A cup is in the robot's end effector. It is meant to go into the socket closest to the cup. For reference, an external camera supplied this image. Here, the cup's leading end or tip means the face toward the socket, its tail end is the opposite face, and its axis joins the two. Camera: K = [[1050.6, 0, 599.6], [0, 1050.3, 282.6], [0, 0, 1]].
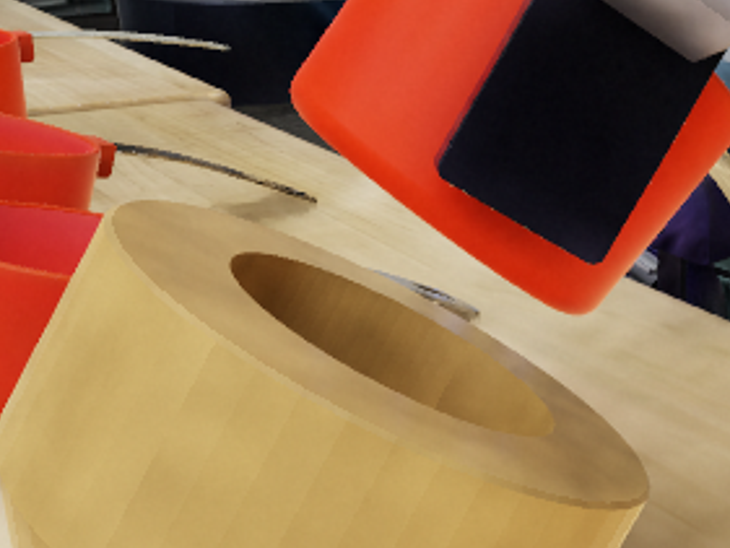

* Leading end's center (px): [436, 213]
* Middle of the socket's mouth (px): [399, 340]
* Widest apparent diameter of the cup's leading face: 367 px
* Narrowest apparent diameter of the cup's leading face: 28 px
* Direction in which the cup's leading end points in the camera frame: [-0.61, 0.79, 0.03]
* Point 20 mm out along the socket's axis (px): [464, 222]
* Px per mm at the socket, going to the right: 6.8
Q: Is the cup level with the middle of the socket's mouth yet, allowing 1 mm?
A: No
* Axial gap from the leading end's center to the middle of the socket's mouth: 20.2 mm
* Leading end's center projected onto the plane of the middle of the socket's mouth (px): [367, 339]
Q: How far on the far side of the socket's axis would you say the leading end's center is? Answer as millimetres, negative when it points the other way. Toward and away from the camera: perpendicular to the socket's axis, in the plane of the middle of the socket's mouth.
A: -8.7
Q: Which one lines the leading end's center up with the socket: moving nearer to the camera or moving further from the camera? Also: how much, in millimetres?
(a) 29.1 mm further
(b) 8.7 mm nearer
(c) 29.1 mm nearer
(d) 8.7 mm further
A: d
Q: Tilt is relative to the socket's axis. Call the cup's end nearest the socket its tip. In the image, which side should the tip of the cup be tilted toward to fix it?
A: Right
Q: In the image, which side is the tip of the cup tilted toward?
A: Left
